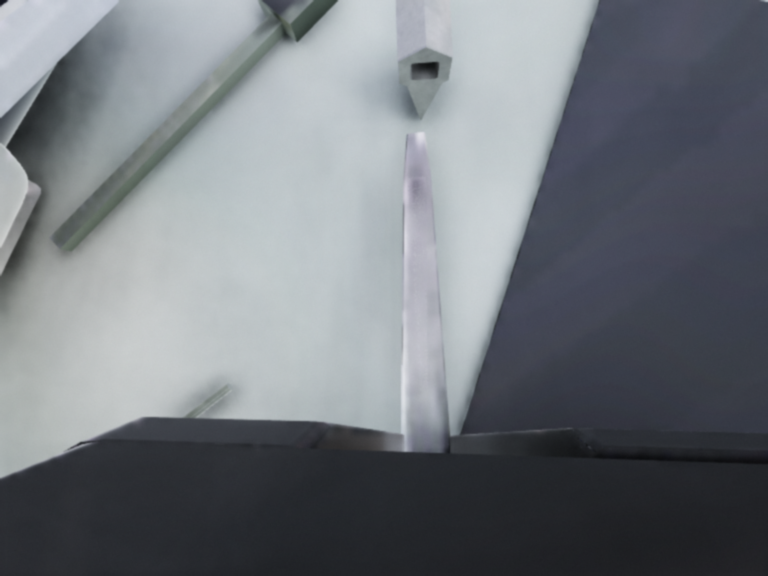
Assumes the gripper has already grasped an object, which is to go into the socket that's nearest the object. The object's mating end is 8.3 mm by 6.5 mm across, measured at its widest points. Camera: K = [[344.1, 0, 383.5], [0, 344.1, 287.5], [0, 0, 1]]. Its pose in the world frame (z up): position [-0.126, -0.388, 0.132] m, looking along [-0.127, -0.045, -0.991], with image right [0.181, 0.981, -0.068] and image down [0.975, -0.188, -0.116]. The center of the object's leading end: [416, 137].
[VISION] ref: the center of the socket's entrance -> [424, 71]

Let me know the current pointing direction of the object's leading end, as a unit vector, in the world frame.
[-0.98, 0.16, -0.09]
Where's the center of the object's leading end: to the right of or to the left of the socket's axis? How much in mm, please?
left, 4 mm
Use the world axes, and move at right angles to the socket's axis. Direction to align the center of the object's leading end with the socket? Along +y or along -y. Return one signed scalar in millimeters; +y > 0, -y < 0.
+4
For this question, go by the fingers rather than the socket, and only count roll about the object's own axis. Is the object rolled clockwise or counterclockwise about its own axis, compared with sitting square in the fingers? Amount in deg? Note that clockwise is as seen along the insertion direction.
counterclockwise, 2°
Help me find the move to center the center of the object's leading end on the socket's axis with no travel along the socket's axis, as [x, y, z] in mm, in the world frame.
[0.6, 3.6, 0.2]
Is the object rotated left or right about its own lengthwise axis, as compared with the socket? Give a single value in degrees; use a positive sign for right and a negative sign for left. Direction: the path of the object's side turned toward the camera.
-4
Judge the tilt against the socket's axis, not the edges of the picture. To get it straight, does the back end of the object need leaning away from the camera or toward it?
Away from the camera
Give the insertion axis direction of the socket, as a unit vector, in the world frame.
[-0.99, 0.15, 0.00]
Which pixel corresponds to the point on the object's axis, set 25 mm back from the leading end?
[418, 209]
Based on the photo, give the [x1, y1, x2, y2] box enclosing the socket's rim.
[410, 61, 439, 80]
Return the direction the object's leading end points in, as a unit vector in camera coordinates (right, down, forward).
[-0.01, -0.98, 0.21]
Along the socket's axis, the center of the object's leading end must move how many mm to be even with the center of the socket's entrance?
23 mm
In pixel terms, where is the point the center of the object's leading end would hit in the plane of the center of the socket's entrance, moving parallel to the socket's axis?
[413, 72]
